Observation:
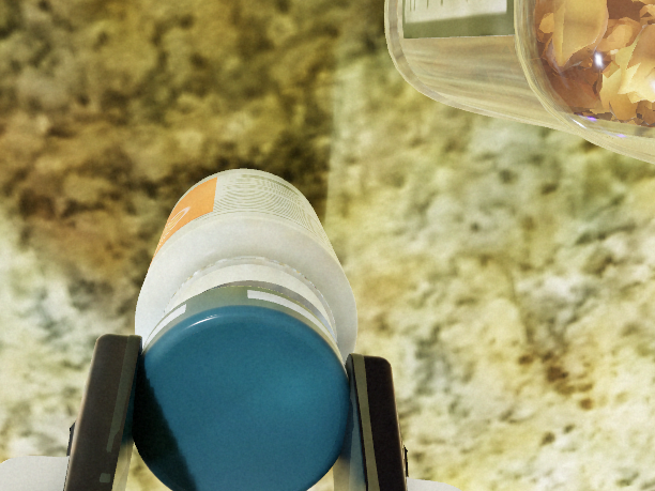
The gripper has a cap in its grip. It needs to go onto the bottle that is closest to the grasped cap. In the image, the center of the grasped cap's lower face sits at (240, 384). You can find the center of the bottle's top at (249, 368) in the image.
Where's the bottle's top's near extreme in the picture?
(246, 279)

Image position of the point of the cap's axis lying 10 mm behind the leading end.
(241, 406)

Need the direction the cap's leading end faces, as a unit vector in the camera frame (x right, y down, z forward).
[-0.06, -0.31, 0.95]

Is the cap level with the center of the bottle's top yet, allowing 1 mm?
no

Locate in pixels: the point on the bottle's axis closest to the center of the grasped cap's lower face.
(249, 386)

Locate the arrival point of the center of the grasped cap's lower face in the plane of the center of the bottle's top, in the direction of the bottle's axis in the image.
(240, 366)

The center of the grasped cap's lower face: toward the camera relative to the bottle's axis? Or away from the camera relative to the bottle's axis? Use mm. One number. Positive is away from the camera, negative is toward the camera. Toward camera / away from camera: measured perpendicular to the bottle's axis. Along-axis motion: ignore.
0
